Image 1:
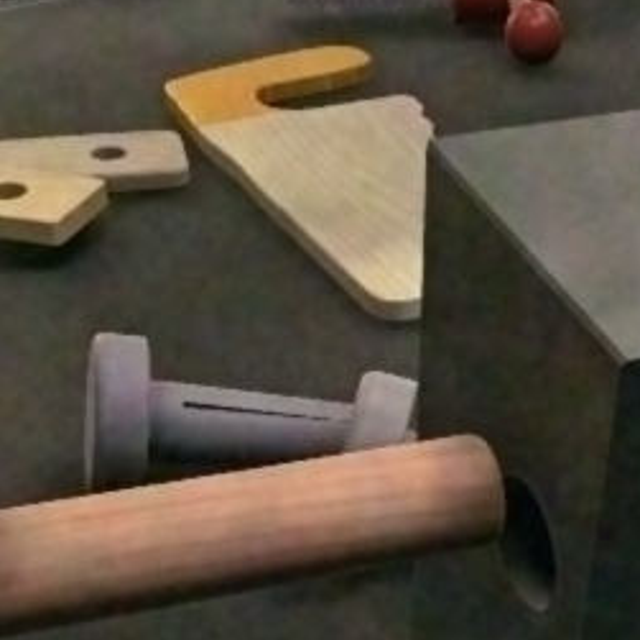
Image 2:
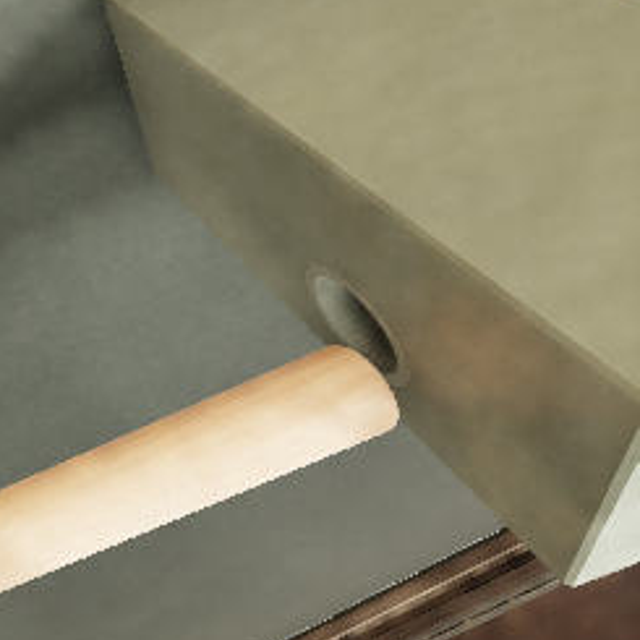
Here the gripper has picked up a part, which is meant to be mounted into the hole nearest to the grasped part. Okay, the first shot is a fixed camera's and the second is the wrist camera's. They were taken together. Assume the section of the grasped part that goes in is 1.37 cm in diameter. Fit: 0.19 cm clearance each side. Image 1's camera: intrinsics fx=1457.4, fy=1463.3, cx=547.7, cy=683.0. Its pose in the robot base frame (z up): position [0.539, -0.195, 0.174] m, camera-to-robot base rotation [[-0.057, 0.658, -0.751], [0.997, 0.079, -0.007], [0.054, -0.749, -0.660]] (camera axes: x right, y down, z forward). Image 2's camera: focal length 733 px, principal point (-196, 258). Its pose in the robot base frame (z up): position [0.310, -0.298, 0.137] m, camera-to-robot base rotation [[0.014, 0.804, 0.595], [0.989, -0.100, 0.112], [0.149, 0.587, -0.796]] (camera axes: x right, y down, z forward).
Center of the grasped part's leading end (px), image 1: (489, 488)
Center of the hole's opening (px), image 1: (523, 543)
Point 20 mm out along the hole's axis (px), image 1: (377, 581)
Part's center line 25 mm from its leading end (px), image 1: (289, 524)
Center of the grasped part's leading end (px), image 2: (368, 382)
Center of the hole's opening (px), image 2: (353, 324)
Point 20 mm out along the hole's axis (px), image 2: (231, 383)
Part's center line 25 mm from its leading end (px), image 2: (205, 452)
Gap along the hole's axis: 5 mm
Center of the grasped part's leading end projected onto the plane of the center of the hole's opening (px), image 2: (402, 367)
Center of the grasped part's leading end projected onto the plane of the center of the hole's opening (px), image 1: (526, 479)

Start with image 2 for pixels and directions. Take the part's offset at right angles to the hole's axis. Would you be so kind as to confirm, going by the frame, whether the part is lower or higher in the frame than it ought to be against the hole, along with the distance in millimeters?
Lower, 8 mm

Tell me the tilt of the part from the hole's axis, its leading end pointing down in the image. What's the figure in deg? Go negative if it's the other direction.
+1

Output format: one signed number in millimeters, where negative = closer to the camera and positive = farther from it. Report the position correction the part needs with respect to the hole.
5

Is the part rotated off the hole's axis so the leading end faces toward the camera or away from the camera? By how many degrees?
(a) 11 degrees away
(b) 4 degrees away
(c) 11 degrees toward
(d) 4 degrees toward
b
